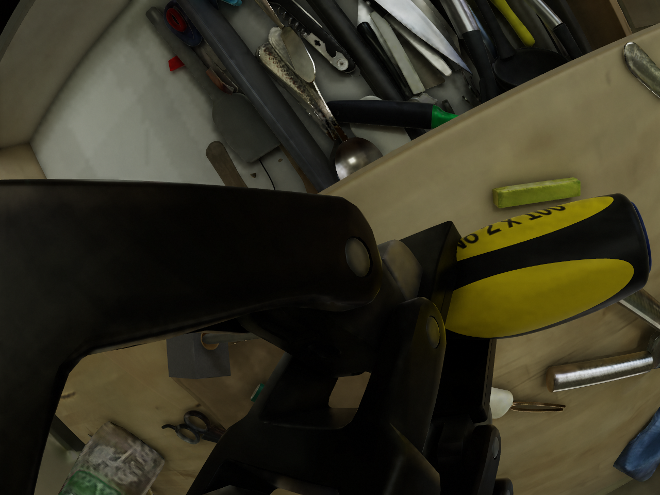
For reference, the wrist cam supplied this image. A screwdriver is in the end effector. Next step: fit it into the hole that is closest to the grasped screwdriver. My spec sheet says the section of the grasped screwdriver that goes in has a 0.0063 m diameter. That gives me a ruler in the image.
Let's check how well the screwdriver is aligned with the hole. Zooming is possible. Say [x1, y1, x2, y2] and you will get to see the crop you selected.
[130, 280, 230, 380]
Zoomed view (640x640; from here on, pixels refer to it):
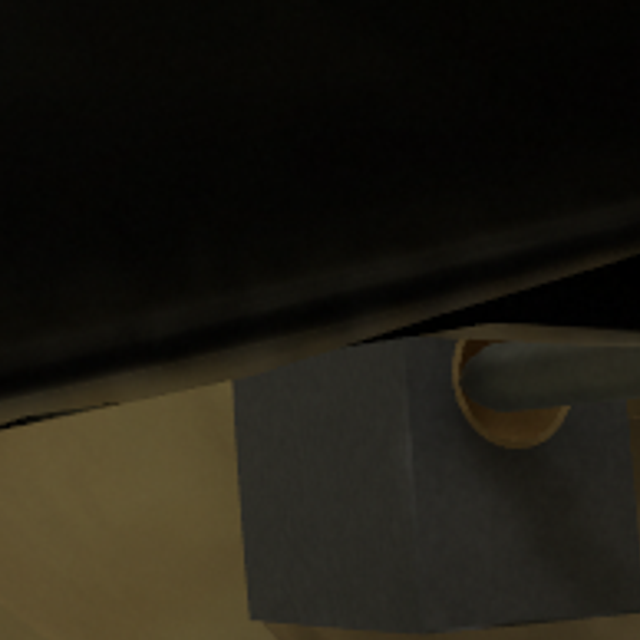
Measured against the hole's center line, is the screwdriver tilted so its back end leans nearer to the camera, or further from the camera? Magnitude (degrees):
6° nearer
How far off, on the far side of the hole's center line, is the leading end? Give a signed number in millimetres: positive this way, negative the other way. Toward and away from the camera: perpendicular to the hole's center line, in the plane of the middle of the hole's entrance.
-6.5
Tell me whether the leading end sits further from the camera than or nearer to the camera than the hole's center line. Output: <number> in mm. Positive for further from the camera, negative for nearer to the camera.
-6.5
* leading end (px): (466, 382)
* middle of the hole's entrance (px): (513, 376)
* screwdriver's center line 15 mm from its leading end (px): (541, 372)
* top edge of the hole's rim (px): (505, 312)
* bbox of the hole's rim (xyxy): [459, 313, 566, 440]
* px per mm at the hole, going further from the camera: 8.7
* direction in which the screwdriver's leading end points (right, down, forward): [-0.73, 0.28, 0.62]
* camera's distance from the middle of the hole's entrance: 20.6 cm
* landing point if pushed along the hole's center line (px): (456, 383)
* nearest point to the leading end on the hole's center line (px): (523, 375)
